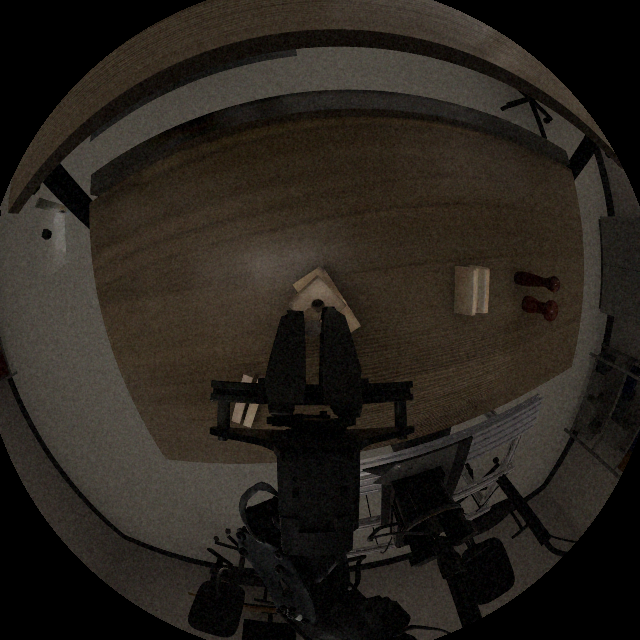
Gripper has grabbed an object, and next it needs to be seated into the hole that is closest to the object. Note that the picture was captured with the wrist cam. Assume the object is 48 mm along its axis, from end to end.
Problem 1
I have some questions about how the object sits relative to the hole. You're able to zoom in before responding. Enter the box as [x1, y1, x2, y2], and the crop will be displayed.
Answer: [260, 260, 360, 360]
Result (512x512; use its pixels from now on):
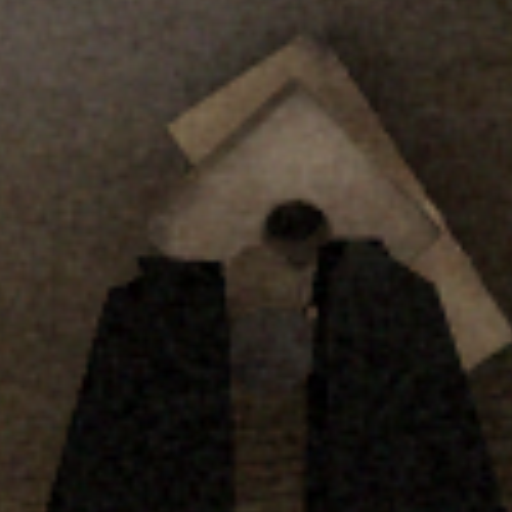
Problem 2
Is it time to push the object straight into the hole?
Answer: Not yet. Swing the object's back end 4° toward the bottom of the picture, pivoting on its leading end. Move the object 5 mm right and 6 mm toward the top of the picture. Then slide it straight in.
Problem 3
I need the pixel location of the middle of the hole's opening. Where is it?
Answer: (296,235)
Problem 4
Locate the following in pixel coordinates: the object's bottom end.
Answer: (259,277)
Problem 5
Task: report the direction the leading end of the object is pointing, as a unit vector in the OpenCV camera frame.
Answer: [-0.06, -0.17, 0.98]
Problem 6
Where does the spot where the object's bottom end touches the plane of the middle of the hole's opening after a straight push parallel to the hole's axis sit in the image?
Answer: (259,275)
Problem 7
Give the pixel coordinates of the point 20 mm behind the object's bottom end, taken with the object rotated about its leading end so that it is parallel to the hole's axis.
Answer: (260,314)
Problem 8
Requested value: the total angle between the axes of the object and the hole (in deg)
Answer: 4
